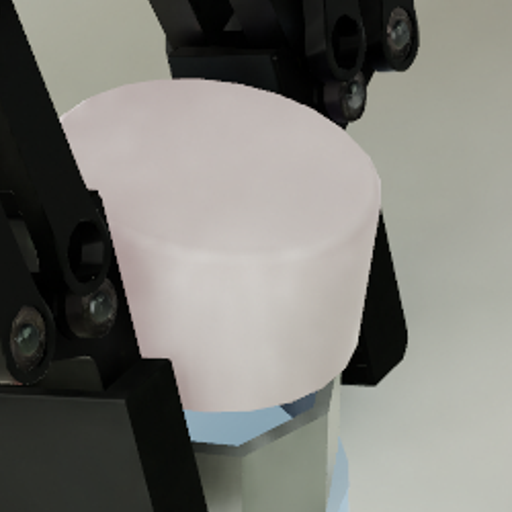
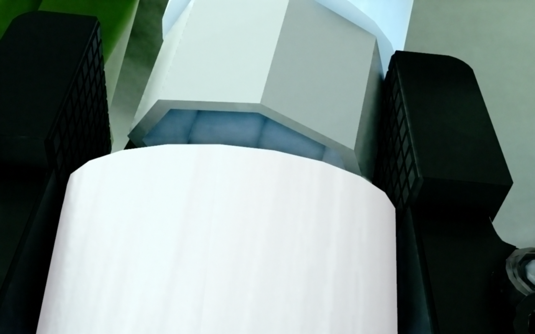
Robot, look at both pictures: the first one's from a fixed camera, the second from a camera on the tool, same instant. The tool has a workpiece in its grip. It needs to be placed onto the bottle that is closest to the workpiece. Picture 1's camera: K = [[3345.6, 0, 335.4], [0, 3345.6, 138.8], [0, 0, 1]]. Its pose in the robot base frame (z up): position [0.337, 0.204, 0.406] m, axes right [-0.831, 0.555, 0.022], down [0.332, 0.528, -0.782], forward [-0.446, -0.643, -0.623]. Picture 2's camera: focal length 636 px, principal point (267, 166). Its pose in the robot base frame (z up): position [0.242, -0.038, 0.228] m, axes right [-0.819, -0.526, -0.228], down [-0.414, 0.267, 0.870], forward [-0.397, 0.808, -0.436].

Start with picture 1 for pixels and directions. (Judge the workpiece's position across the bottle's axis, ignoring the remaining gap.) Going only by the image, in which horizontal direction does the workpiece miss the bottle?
Leftward
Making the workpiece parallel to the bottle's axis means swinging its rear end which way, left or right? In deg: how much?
left, 7.1°
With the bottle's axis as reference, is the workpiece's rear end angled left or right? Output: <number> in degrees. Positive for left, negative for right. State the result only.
-7.1
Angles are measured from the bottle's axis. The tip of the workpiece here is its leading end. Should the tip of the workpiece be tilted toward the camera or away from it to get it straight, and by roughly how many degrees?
Away from the camera, 7.2°
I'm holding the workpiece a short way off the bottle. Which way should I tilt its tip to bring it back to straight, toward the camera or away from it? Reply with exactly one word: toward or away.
away
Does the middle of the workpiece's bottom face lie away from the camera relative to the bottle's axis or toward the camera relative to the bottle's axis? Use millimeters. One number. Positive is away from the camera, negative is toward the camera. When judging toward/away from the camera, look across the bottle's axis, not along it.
0.6
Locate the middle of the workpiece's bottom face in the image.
(192, 312)
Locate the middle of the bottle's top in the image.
(209, 364)
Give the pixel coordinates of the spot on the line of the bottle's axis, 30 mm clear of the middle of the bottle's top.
(209, 102)
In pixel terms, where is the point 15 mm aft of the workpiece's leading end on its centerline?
(213, 171)
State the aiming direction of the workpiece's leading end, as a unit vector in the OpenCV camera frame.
[-0.14, 0.85, 0.51]
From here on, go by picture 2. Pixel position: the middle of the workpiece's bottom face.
(231, 213)
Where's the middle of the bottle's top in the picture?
(248, 167)
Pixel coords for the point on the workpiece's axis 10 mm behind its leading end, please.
(221, 321)
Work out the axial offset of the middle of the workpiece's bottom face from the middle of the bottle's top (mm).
5.7 mm
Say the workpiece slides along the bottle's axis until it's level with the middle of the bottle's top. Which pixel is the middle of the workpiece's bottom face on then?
(246, 159)
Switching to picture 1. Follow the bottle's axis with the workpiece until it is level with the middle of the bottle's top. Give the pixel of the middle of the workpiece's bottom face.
(192, 360)
